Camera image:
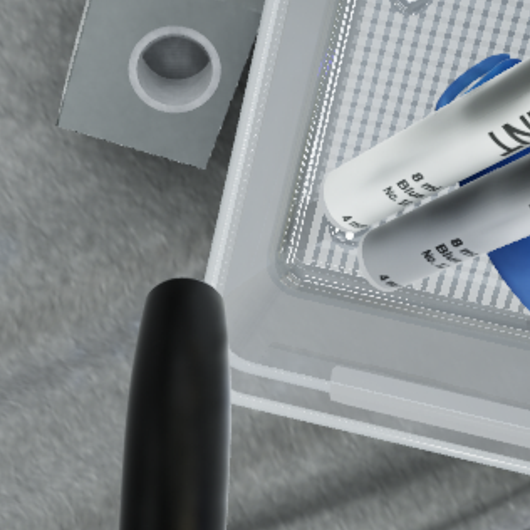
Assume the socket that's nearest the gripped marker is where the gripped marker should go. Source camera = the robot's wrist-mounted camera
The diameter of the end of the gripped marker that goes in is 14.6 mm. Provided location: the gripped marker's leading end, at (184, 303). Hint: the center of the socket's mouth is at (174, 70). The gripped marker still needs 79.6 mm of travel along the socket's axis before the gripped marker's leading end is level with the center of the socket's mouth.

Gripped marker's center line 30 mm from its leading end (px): (176, 452)
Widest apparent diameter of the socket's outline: 76 px
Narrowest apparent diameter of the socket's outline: 71 px
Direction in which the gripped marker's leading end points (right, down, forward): [0.06, -0.79, 0.61]
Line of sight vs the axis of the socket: 27°
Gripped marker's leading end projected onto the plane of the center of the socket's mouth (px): (197, 68)
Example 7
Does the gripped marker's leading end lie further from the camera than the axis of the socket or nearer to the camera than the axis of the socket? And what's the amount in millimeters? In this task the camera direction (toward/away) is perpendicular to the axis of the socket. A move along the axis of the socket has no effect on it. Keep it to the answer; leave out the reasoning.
Nearer, 0.9 mm
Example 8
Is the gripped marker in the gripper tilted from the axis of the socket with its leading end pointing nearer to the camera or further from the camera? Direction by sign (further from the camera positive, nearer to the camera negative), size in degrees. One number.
-8
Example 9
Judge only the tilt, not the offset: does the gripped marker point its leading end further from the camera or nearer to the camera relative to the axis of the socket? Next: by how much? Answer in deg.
Nearer, 8°
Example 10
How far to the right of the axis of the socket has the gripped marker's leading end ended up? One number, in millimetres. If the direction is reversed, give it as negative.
4.8
